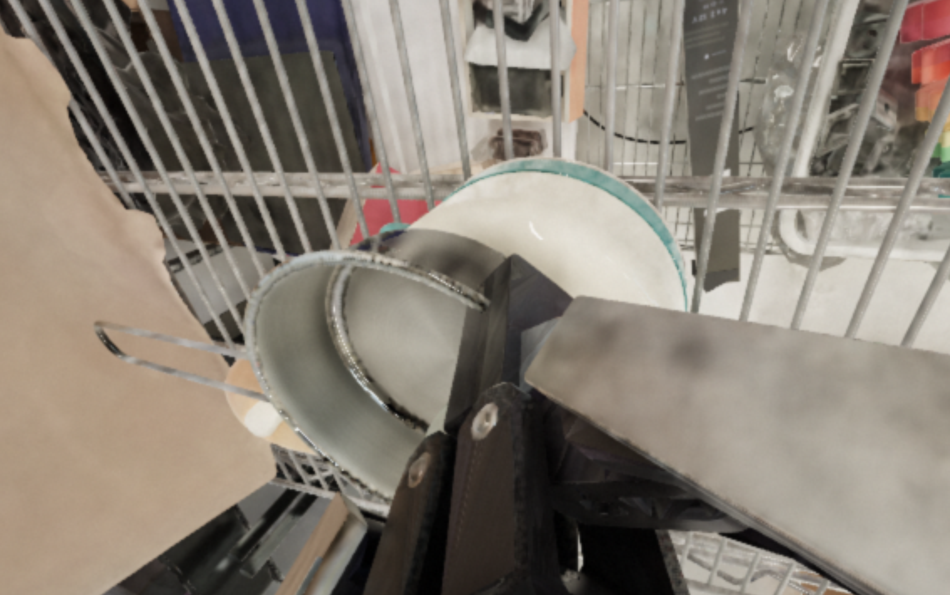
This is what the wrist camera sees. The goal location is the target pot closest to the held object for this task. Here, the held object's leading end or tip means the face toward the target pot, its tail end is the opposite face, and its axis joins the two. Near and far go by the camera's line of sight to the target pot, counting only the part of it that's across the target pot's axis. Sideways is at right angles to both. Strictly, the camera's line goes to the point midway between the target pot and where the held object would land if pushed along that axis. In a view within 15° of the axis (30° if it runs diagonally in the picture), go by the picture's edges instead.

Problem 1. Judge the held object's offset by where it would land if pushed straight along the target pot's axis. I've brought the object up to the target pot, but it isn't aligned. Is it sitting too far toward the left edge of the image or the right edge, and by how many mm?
The left edge, 18 mm
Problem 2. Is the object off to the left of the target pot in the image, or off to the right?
It's off to the left.
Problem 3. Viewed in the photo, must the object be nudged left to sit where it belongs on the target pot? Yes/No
No
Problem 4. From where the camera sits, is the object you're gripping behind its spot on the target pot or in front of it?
In front
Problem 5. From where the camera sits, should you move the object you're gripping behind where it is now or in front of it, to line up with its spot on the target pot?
Behind
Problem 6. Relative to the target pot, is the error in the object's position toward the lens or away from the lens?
Toward the lens
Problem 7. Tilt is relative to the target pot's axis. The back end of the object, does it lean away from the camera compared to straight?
Yes
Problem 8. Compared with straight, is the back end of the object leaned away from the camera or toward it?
Away from the camera
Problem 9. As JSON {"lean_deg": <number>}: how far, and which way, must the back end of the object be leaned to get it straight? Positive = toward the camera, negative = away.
{"lean_deg": 3}
